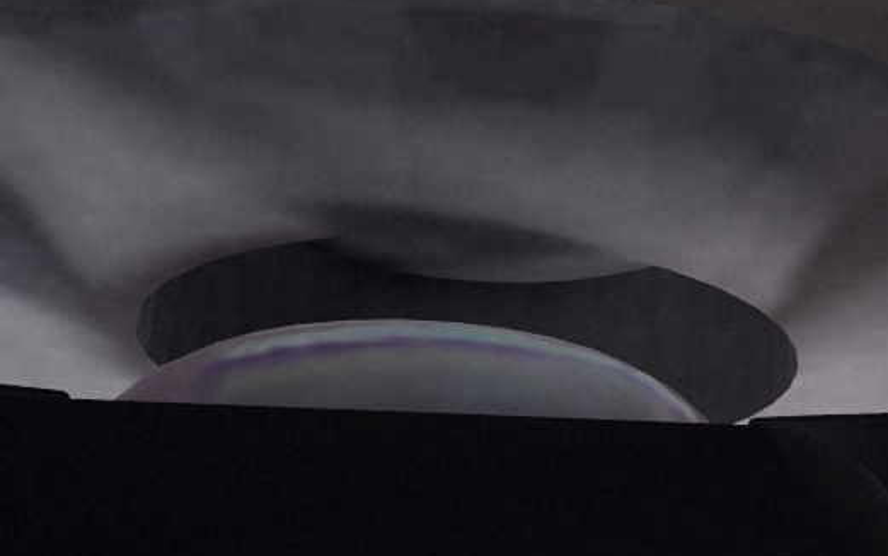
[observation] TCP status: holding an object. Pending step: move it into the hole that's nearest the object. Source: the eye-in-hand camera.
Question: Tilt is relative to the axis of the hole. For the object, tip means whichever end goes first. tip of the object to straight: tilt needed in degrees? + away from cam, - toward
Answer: -2°

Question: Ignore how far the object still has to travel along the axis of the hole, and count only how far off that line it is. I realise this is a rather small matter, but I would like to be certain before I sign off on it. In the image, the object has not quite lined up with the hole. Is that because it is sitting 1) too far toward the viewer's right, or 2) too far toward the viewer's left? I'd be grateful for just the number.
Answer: 2

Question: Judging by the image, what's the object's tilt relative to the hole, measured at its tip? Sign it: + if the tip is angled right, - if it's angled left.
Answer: -2°

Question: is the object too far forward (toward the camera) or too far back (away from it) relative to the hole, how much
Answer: too far forward, 5.0 mm

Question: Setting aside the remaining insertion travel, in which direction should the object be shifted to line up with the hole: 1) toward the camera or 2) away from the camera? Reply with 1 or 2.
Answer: 2

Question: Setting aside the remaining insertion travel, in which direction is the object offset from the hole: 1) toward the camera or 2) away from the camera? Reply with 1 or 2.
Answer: 1
